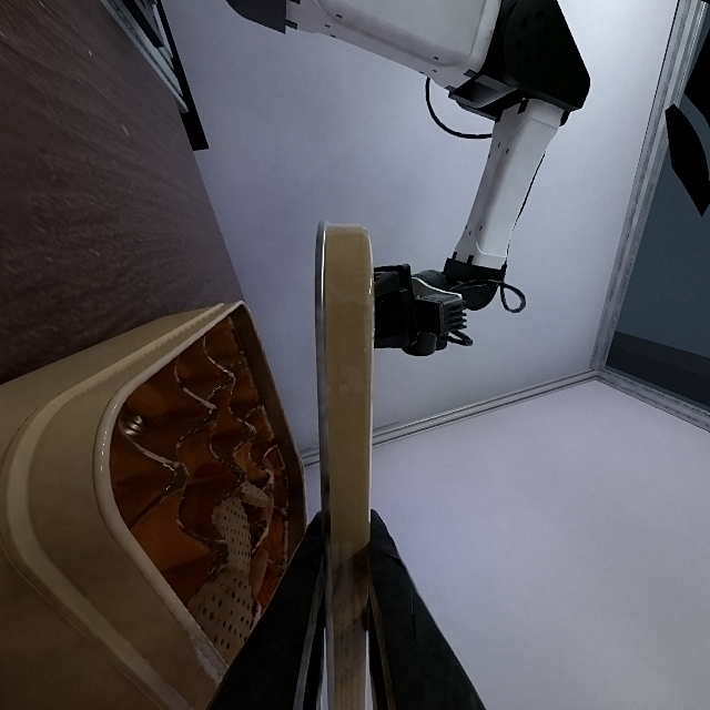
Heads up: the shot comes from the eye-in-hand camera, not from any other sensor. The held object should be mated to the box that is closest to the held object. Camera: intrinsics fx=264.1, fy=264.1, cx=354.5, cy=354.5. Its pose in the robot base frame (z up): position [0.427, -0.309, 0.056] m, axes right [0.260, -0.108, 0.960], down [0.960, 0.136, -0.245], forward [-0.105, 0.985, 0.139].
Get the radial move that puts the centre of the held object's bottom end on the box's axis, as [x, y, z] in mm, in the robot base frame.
[16.9, 6.7, 0.0]

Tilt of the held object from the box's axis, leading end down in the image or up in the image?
Up

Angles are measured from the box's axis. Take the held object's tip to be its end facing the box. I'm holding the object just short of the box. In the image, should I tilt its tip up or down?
Down

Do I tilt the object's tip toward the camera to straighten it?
Yes.

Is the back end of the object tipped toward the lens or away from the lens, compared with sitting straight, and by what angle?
Toward the lens, 2°

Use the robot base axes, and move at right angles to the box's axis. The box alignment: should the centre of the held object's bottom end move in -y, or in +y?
+y

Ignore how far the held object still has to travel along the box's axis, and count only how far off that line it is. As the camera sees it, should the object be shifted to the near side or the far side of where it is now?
the far side

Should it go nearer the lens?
No

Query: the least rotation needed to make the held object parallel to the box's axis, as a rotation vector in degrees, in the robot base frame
[-4, -14, 0]

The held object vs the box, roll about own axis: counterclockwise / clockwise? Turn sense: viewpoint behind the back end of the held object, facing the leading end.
Clockwise

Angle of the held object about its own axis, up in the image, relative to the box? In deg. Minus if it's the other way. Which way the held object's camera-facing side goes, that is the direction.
7

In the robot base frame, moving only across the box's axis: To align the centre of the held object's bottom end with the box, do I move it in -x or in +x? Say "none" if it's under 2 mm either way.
+x

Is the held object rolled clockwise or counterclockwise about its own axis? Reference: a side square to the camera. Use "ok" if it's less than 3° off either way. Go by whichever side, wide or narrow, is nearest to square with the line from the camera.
Counterclockwise
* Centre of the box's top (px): (271, 467)
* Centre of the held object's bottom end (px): (334, 420)
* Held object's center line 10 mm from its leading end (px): (351, 420)
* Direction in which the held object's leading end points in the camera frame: [-1.00, 0.01, -0.04]
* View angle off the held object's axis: 88°
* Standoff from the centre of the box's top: 43 mm
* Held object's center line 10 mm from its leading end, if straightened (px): (350, 416)
